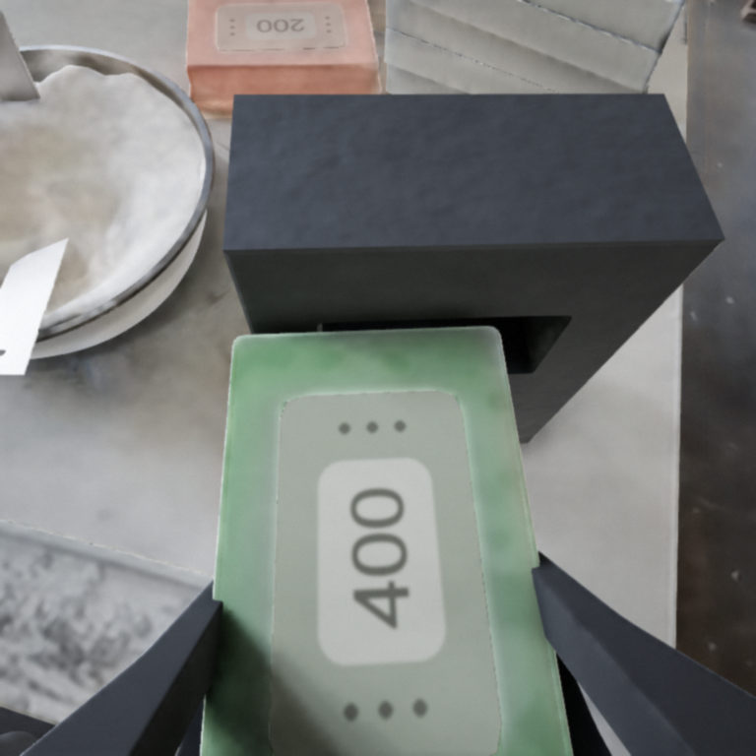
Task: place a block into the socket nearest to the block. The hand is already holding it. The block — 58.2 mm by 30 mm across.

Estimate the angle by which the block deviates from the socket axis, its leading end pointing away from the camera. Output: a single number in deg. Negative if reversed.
+1
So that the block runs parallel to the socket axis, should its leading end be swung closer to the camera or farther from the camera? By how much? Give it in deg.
Closer, 1°
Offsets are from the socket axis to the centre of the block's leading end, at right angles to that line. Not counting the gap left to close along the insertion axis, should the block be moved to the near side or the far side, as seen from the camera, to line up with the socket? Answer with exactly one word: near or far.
far
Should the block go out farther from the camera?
Yes
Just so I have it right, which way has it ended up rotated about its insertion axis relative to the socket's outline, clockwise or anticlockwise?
Anticlockwise
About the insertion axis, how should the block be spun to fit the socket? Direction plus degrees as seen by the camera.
CW 2°
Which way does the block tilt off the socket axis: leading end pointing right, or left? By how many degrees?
Right, 1°
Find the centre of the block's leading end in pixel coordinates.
(367, 359)
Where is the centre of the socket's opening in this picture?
(437, 351)
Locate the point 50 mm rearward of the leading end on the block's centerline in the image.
(377, 579)
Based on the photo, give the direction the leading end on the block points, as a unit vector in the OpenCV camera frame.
[-0.05, -0.90, 0.44]
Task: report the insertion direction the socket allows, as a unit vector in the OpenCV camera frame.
[-0.06, -0.91, 0.42]
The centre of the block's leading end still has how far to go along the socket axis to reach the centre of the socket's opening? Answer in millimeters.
4.4 mm
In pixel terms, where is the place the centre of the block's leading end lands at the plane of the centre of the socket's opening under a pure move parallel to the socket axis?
(366, 343)
